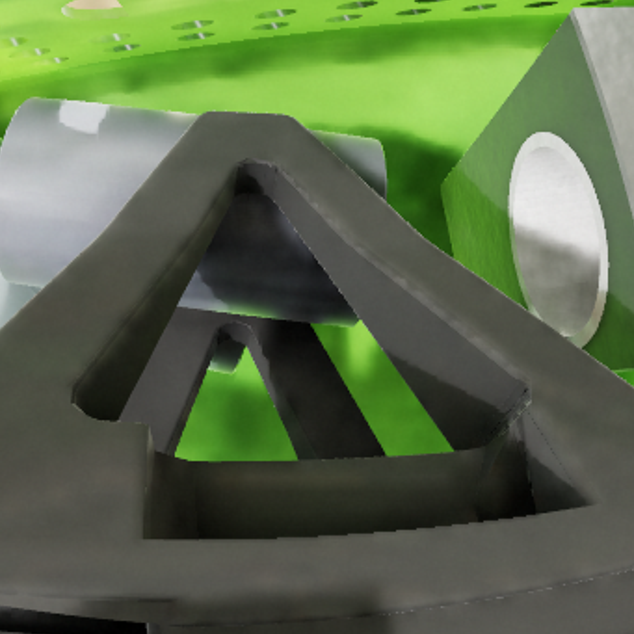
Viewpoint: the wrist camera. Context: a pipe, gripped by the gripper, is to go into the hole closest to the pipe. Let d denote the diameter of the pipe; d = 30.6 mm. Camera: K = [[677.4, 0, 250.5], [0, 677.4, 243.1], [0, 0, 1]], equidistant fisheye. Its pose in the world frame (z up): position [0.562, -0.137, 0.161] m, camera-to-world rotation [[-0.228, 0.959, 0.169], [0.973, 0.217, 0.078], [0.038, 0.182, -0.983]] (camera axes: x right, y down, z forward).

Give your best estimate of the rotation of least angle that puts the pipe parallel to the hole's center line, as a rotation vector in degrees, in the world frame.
[-2, -1, 15]
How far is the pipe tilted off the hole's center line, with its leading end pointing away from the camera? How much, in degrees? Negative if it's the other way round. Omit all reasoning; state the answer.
1.7
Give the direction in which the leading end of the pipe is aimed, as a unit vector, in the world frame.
[-0.10, 0.99, 0.03]
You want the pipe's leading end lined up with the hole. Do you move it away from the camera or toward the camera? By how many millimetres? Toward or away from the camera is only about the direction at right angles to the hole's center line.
toward, 4 mm
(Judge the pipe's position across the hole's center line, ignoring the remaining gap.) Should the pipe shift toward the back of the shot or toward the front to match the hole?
Toward the front
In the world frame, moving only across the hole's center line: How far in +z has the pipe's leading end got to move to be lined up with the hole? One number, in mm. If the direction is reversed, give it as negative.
6
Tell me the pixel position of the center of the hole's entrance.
(552,242)
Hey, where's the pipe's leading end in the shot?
(363,233)
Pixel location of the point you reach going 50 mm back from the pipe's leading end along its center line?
(57,194)
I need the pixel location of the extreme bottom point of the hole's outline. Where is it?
(563,336)
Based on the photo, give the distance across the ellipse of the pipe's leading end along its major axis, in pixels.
189 px
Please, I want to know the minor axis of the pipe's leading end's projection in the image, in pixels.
37 px
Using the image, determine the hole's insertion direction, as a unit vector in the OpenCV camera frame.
[0.99, -0.14, 0.01]
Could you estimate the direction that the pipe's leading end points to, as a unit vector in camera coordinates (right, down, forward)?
[0.99, 0.13, 0.03]
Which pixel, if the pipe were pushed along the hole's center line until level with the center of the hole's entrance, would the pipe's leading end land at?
(535,208)
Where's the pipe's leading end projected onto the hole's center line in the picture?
(373,270)
